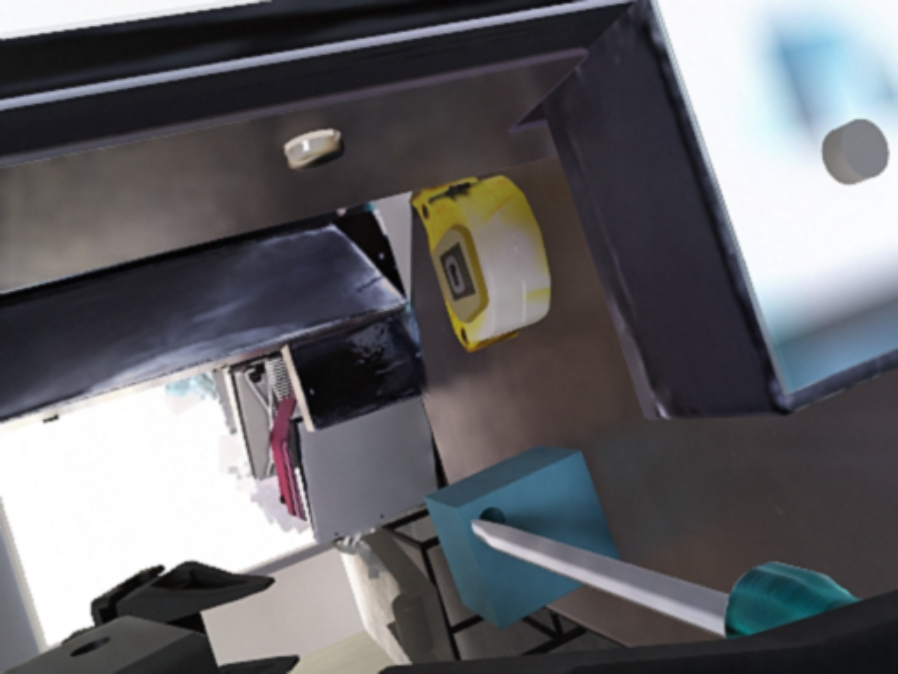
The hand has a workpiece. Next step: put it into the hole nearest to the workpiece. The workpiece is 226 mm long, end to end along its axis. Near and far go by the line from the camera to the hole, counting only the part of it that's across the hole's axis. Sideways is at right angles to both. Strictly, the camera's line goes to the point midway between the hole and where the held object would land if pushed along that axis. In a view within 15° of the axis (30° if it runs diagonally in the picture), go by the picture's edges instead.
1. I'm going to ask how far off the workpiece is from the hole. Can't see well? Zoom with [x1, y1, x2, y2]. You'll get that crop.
[380, 480, 560, 660]
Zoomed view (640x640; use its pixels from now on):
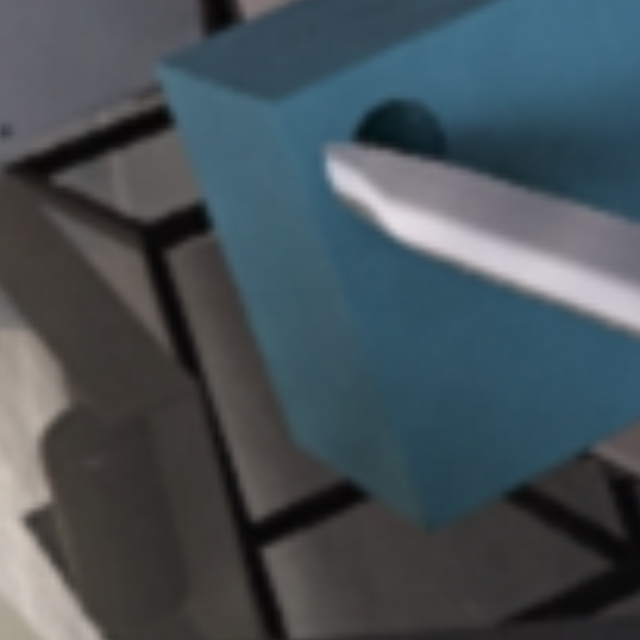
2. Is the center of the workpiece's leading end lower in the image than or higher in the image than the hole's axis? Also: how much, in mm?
3.9 mm lower
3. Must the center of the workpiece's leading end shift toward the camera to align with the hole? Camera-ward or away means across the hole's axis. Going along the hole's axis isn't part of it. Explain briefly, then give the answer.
Leading end at [333, 173], hole at [399, 153]
Gap along the axis ≈ 3.1 mm
Pushed straight in, it lands at [321, 168]
Its miss has a component of 68.0 px toward the camera
Scale that way ≈ 9.79 px/mm
Offset = 68.0 / 9.79 = 6.9 mm
Answer: No
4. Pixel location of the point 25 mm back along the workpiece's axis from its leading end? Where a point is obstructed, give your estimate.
[441, 215]
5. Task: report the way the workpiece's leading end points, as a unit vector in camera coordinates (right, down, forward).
[-0.34, 0.09, 0.94]
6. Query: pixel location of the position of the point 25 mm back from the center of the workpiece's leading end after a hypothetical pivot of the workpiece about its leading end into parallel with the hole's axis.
[439, 214]
